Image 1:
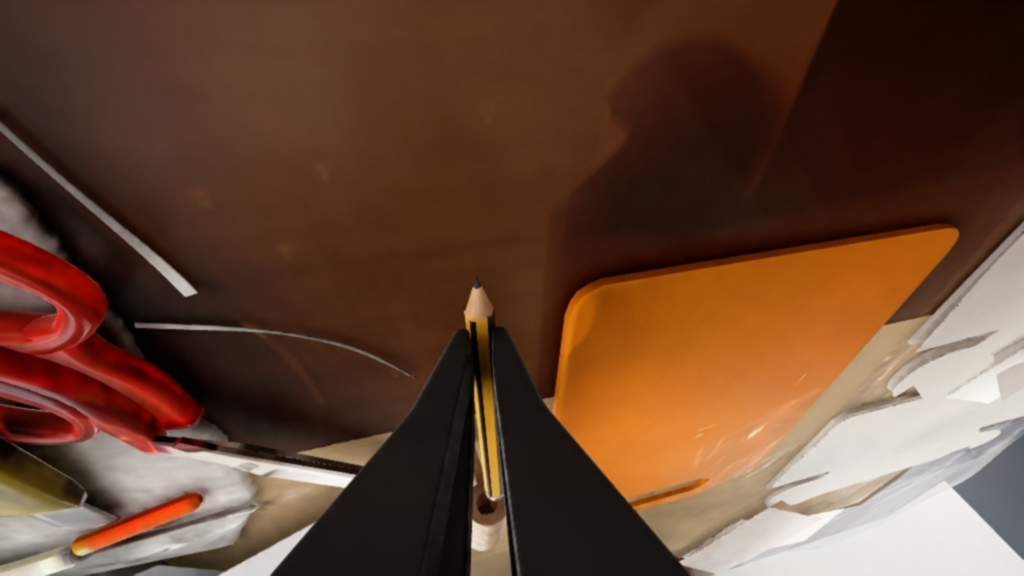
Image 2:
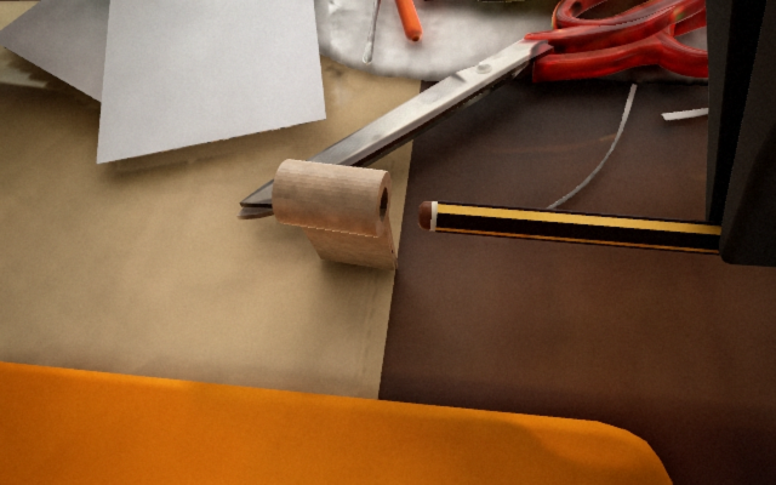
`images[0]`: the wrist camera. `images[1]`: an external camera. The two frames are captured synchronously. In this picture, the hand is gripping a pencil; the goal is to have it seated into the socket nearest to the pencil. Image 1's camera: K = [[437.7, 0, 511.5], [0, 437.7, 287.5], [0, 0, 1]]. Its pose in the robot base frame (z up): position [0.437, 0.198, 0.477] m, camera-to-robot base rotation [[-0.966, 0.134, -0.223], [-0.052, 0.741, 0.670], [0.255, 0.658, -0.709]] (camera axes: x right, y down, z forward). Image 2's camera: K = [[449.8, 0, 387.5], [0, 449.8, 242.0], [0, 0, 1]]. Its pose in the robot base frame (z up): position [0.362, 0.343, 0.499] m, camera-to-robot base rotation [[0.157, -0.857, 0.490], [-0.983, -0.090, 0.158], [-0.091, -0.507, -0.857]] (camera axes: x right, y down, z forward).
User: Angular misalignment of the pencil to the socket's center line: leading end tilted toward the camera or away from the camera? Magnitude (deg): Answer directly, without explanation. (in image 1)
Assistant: Toward, 1 degree
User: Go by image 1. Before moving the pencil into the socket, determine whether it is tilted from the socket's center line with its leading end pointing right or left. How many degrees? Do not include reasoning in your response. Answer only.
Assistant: Right, 8 degrees
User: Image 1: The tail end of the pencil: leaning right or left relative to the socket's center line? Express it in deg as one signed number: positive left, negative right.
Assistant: 8
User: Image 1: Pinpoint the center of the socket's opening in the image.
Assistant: (487, 502)
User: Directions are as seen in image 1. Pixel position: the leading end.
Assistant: (495, 493)
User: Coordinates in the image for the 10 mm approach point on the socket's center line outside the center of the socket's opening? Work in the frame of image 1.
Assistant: (489, 490)
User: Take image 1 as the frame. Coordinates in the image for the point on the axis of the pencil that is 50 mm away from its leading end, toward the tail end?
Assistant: (487, 404)
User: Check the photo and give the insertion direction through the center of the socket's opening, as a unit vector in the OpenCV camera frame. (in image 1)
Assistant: [-0.11, 0.75, 0.65]
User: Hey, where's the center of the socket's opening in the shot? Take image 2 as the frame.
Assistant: (383, 204)
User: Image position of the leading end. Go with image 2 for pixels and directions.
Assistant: (418, 214)
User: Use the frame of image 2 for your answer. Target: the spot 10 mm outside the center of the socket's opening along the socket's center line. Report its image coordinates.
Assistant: (426, 210)
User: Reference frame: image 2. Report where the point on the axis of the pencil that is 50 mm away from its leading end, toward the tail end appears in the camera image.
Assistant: (647, 233)
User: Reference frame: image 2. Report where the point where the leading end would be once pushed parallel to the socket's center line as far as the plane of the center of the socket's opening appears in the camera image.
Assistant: (381, 209)
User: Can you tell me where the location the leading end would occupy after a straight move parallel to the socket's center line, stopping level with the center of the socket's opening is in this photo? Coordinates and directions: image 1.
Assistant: (493, 503)
